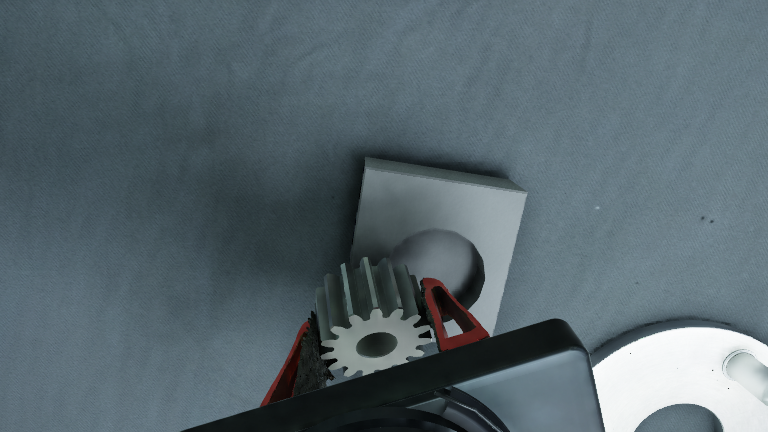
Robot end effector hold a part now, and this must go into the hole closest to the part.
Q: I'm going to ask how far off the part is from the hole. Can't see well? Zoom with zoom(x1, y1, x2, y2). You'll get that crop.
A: zoom(120, 72, 480, 432)
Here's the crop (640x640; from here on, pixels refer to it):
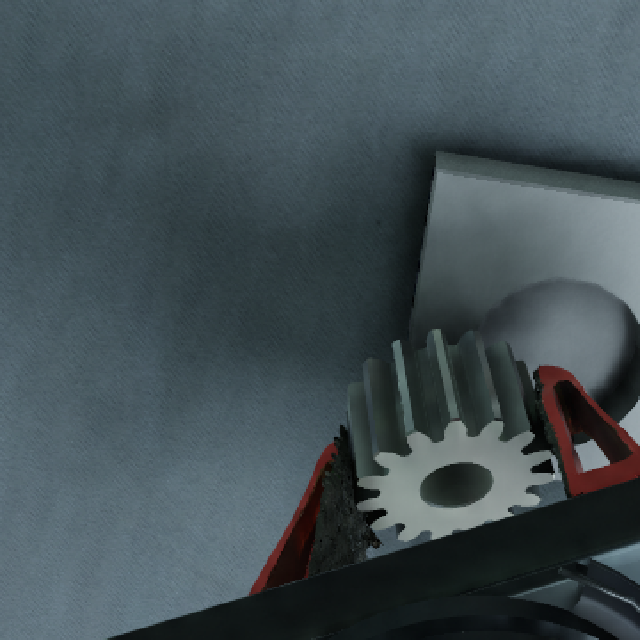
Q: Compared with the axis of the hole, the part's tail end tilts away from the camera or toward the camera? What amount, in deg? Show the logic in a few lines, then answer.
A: Leading end at [438, 394]
20 mm back along its center line: [452, 465]
If it were straight, that would be at [437, 434]
The difference has a component of 37.4 px away from the camera
At about 4.34 px/mm, that's 37.4 / 4.34 = 8.6 mm
Its tail end leans asin(8.6 / 20) = 25° that way, so its leading end points toward the camera
Final answer: Away, 25°
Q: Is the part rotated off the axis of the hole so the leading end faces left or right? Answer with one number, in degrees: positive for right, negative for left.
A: -5
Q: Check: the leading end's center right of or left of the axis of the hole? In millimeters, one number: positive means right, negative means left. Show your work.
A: Leading end at [438, 394], hole at [558, 365]
Gap along the axis ≈ 10.6 mm
Pushed straight in, it lands at [438, 375]
Its miss has a component of 120.5 px left
Scale that way ≈ 4.17 px/mm
Offset = 120.5 / 4.17 = 28.9 mm
Final answer: -28.9
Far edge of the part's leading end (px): [447, 450]
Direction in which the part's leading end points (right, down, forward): [-0.18, -0.63, 0.75]
